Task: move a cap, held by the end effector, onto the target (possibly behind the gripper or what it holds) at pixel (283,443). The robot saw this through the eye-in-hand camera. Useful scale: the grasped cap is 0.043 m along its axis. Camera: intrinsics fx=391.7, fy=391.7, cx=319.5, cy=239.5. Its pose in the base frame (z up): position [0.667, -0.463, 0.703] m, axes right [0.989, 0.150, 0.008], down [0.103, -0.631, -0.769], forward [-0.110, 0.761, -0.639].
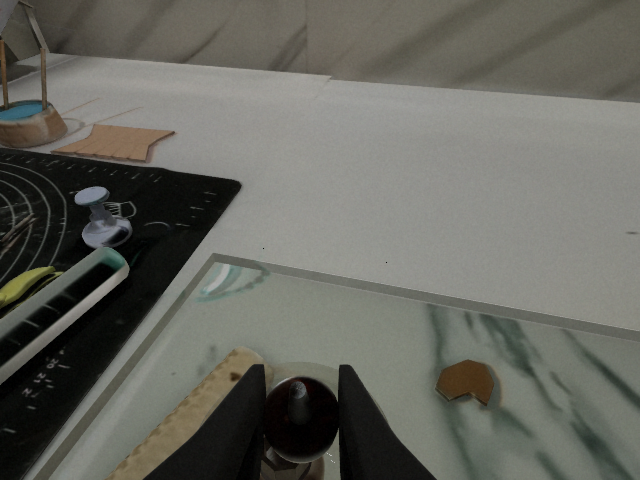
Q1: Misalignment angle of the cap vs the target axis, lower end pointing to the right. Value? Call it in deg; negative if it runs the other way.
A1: 2
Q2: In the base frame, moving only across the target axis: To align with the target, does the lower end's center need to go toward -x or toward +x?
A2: -x
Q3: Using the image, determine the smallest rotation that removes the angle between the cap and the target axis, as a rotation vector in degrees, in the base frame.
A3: [-17, -3, 0]
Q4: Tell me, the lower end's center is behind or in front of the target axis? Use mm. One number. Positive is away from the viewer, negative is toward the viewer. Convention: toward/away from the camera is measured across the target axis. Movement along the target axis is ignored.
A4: 0.0
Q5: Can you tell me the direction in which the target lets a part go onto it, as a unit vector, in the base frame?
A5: [0.00, 0.00, -1.00]
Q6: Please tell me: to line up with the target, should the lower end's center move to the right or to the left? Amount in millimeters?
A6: 5.9 mm left
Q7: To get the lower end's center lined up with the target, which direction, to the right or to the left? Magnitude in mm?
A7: 5.9 mm left
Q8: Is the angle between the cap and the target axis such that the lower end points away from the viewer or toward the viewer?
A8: away
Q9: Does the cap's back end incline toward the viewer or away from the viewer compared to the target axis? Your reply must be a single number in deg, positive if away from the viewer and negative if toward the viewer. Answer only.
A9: -17
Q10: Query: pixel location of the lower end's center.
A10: (302, 423)
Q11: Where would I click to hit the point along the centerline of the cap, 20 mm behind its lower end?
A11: (300, 410)
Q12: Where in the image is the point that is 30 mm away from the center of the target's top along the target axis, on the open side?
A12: (277, 393)
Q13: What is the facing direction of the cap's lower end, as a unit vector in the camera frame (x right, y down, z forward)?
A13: [-0.02, 0.55, 0.83]
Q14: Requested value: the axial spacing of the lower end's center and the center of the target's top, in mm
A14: 11.6
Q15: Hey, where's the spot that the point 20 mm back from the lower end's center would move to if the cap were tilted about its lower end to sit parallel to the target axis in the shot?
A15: (300, 387)
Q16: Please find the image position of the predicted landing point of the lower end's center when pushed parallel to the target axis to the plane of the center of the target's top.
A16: (302, 441)
